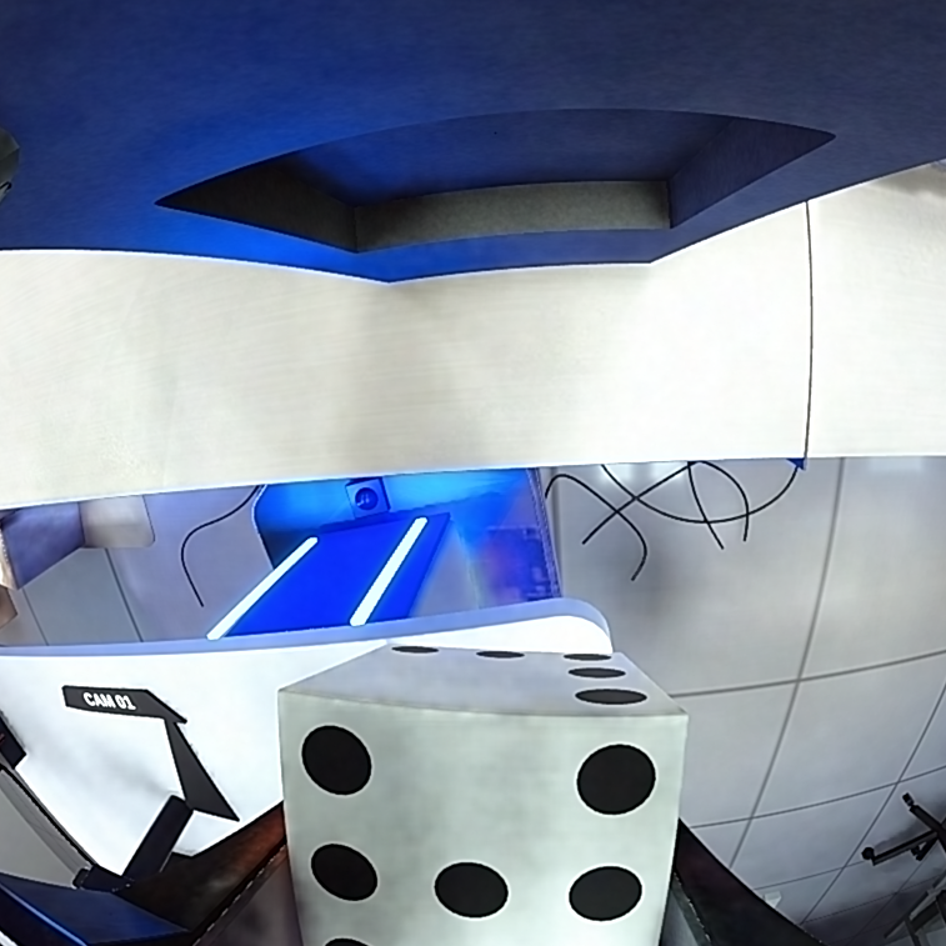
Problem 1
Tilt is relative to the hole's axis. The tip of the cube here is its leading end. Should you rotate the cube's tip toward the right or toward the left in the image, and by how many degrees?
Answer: Toward the left, 7.5°
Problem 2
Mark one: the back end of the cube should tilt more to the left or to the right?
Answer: right
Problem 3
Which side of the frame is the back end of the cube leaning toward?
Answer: Left
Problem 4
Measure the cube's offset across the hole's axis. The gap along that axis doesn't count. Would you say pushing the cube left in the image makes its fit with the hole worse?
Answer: Yes
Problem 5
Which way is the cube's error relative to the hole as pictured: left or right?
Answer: Left
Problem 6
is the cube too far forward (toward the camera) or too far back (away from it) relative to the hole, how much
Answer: too far back, 3.2 mm
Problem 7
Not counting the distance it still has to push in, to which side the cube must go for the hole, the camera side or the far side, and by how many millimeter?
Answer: To the camera side, 3.2 mm.
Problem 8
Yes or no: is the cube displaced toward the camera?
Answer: No
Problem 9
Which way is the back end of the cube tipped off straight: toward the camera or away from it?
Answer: The back end is tipped toward the camera.
